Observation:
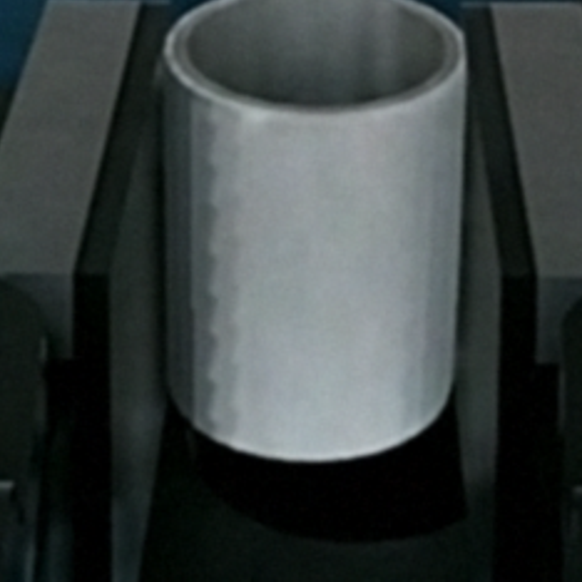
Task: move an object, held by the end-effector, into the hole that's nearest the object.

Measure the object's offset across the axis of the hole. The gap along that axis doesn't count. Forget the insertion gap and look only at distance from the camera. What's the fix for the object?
Move it away from the camera.
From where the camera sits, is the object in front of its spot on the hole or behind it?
in front
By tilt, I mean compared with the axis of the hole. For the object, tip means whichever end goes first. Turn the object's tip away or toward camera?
away
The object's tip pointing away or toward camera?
toward
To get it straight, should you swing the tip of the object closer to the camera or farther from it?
farther
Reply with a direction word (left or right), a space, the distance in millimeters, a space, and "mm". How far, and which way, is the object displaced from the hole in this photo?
left 2.6 mm
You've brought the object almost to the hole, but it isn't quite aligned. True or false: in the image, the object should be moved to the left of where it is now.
False
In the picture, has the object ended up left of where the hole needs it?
Yes
